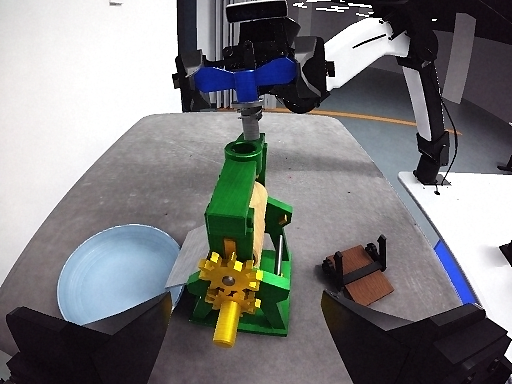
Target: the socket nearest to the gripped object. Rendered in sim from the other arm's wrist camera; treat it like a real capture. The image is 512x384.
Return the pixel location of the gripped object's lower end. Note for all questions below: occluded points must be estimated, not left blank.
(252,139)

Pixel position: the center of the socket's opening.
(243,147)

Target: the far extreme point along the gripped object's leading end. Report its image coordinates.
(252,137)

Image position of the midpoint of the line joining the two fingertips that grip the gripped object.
(243,76)

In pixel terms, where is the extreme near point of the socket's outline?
(243,153)

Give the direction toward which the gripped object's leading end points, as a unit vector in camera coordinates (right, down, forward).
[0.11, 0.87, 0.48]

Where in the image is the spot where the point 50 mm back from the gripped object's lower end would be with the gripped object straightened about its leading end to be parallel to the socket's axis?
(254,74)

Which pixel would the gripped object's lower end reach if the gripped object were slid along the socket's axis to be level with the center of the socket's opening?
(252,149)

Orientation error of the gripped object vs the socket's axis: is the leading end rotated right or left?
Right

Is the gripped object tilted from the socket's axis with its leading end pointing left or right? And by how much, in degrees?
Right, 8 degrees

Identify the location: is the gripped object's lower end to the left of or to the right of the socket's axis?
Right

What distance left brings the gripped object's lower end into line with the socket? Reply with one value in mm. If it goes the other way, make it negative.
6.8

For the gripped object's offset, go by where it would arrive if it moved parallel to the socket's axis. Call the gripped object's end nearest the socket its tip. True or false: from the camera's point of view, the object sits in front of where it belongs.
True

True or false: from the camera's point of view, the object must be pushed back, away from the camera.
True

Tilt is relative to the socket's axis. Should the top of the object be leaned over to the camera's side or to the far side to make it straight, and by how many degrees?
To the camera's side, 8 degrees.

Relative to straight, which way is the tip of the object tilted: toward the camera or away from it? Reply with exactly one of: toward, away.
toward
